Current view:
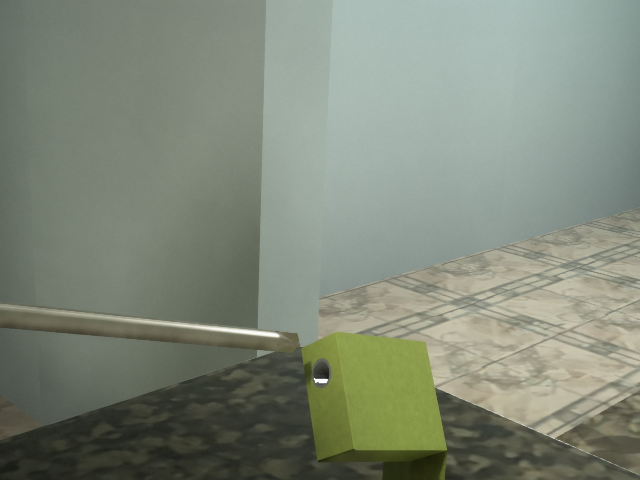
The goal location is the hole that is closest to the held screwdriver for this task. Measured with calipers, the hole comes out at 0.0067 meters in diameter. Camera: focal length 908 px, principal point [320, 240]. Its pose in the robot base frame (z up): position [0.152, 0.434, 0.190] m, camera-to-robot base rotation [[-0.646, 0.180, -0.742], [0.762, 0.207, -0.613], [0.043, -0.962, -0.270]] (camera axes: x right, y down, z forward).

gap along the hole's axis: 7.5 mm
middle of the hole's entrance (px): [321, 373]
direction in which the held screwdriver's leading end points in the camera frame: [0.74, 0.15, 0.66]
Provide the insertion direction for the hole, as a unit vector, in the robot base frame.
[-0.94, 0.20, -0.29]
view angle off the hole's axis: 48.2 degrees
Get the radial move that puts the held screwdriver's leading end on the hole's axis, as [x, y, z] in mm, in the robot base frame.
[2.9, 4.1, -6.5]
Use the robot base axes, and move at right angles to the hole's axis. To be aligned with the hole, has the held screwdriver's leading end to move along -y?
no
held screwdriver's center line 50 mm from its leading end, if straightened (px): [141, 327]
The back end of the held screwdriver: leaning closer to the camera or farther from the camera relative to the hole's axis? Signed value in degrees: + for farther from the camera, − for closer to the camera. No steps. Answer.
-0.5
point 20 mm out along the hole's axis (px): [265, 369]
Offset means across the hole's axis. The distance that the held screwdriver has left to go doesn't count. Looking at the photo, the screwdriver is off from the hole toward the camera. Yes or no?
No
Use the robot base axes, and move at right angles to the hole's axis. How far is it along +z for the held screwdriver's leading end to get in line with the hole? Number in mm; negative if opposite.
-6.5
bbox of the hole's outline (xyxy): [313, 361, 329, 385]
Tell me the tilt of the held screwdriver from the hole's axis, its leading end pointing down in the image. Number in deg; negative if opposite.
-0.2
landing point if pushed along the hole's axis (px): [317, 345]
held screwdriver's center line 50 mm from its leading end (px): [142, 328]
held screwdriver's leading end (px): [297, 343]
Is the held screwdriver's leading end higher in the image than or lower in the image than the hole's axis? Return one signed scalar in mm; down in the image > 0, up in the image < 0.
-7.8
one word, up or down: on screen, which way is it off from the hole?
up
